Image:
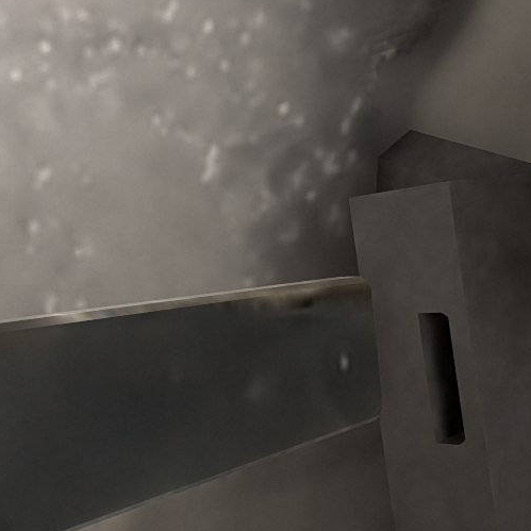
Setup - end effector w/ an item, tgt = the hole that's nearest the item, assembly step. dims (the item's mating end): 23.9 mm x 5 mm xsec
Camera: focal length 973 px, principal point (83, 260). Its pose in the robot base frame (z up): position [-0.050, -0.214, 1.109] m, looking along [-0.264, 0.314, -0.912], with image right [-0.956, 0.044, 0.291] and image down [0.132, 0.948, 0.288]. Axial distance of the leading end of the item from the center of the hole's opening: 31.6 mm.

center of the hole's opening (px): (441, 378)
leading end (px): (366, 344)
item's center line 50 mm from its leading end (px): (146, 401)
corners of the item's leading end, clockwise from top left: (345, 276), (372, 274), (388, 414), (360, 412)
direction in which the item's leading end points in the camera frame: [0.75, -0.09, 0.65]
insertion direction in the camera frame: [0.75, -0.10, 0.65]
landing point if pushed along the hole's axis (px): (464, 317)
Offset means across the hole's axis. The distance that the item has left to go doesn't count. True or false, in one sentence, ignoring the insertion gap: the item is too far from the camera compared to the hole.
False, it is not too far from the camera.
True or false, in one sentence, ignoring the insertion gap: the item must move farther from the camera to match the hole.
True, it must move farther from the camera.
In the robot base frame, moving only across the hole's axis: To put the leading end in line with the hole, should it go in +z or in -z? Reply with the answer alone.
-z
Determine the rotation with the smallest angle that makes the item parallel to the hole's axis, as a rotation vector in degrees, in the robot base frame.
[0, 0, 1]
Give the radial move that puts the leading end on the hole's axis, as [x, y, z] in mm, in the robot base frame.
[2.6, 12.2, -1.5]
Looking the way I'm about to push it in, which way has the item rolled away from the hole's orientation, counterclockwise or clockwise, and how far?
Clockwise, 2°.
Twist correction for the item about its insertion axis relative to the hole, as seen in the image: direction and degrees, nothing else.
counterclockwise 2°
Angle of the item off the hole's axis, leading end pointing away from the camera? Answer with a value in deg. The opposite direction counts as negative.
0
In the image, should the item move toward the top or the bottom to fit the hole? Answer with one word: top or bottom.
bottom
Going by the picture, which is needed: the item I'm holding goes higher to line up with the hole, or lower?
lower
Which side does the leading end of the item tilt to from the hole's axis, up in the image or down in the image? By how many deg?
down, 1°
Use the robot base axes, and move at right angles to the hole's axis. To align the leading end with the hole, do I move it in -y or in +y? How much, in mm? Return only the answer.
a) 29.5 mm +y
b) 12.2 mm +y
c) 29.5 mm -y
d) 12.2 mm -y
b
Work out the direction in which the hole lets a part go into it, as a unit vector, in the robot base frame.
[-0.90, 0.15, -0.41]
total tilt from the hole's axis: 1°
